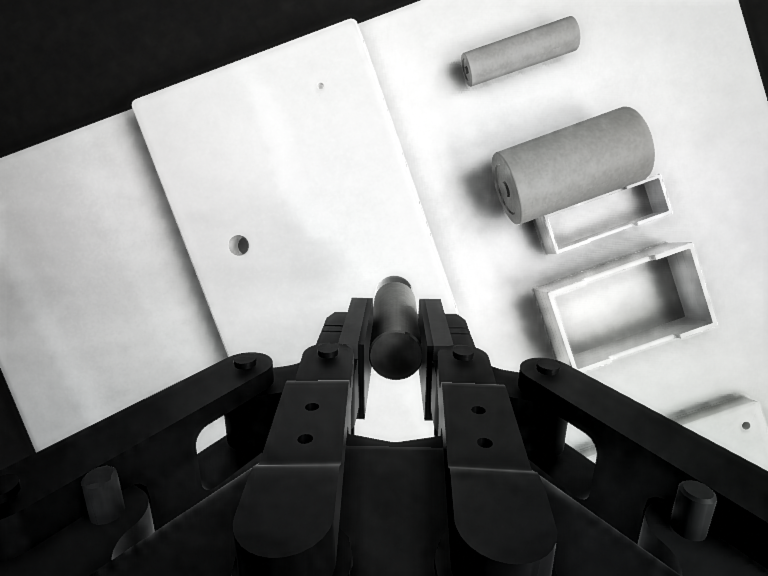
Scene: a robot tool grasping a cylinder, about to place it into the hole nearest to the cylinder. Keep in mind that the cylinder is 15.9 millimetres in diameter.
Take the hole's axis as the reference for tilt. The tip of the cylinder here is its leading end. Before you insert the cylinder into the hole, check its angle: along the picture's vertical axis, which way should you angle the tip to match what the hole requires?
Down

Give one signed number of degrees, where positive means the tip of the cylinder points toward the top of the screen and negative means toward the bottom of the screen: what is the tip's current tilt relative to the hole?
12.9
